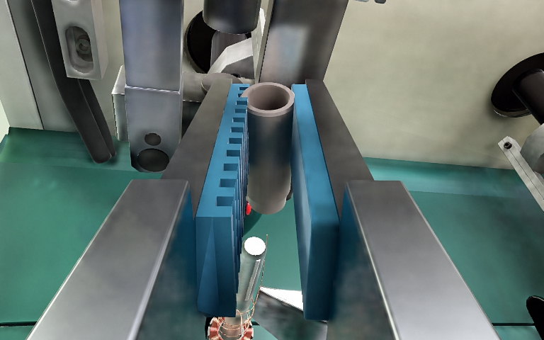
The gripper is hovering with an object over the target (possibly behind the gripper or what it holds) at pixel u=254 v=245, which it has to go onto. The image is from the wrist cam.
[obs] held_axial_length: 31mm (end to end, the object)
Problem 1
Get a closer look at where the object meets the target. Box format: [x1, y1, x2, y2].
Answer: [170, 100, 380, 310]
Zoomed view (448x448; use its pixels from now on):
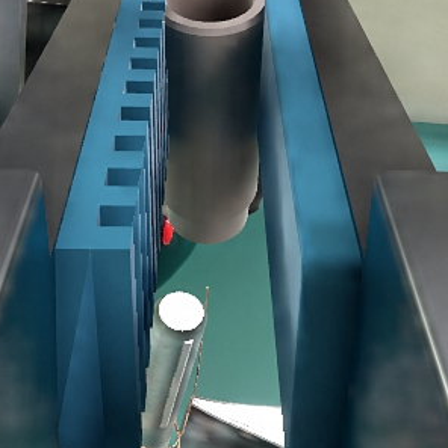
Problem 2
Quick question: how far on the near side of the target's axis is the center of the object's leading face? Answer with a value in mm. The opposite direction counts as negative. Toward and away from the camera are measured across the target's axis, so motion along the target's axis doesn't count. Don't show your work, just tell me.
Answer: +0.3
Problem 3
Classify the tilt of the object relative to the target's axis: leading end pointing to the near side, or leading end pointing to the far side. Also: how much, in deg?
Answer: far side, 2 deg
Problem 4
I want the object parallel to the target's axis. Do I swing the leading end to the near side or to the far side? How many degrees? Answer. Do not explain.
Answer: near side, 2 deg
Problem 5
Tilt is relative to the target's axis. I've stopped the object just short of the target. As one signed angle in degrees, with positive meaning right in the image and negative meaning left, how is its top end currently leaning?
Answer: -9°
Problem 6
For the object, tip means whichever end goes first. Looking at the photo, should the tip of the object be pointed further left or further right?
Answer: It should be pointed further left.
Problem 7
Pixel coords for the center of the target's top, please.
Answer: [181, 310]
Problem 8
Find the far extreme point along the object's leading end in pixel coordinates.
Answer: [215, 183]
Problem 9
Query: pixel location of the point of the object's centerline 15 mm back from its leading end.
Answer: [208, 118]
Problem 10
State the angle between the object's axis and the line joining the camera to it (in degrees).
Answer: 40 deg
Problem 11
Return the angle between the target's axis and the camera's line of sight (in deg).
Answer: 35 deg
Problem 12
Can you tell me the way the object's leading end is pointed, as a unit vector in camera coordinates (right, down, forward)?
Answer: [-0.01, 0.70, 0.71]
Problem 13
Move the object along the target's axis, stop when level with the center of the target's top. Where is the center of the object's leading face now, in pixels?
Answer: [180, 312]
